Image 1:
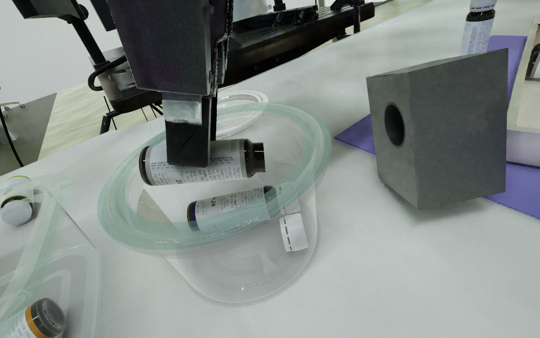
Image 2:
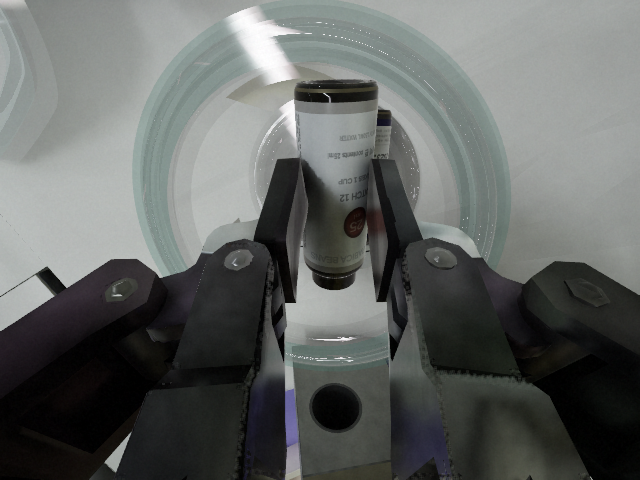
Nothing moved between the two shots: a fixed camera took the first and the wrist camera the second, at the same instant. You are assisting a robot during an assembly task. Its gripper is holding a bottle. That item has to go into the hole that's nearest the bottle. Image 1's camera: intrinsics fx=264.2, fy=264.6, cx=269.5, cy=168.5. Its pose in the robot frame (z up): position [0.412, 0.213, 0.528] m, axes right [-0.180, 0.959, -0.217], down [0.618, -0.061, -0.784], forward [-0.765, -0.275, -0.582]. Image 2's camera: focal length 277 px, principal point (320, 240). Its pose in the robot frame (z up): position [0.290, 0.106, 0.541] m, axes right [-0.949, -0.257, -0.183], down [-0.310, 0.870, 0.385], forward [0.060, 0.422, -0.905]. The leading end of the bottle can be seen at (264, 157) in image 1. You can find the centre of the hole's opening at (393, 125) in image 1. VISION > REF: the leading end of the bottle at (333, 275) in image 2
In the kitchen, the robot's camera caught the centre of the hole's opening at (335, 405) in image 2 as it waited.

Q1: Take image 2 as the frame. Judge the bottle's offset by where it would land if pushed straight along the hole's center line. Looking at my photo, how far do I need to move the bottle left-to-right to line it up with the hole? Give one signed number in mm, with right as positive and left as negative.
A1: +2 mm
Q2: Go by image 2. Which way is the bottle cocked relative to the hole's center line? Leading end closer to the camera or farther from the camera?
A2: Farther
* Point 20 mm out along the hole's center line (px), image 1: (360, 133)
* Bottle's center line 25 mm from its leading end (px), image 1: (222, 160)
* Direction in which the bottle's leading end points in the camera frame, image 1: [1.00, -0.08, 0.02]
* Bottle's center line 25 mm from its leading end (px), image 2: (334, 222)
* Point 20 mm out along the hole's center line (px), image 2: (336, 378)
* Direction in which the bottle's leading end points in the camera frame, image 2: [0.02, 0.84, 0.54]
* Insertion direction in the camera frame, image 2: [0.00, 0.92, 0.39]
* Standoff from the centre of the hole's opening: 79 mm
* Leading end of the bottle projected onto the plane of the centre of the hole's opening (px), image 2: (331, 405)
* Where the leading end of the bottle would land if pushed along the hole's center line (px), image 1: (395, 126)
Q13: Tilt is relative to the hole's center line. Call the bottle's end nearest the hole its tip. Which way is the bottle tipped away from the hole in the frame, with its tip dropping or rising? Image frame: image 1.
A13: dropping
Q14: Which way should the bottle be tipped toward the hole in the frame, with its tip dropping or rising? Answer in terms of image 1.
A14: rising
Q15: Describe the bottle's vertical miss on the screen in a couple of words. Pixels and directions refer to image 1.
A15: Too far down
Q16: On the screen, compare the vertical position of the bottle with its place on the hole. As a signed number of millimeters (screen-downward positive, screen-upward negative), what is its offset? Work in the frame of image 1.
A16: +1 mm
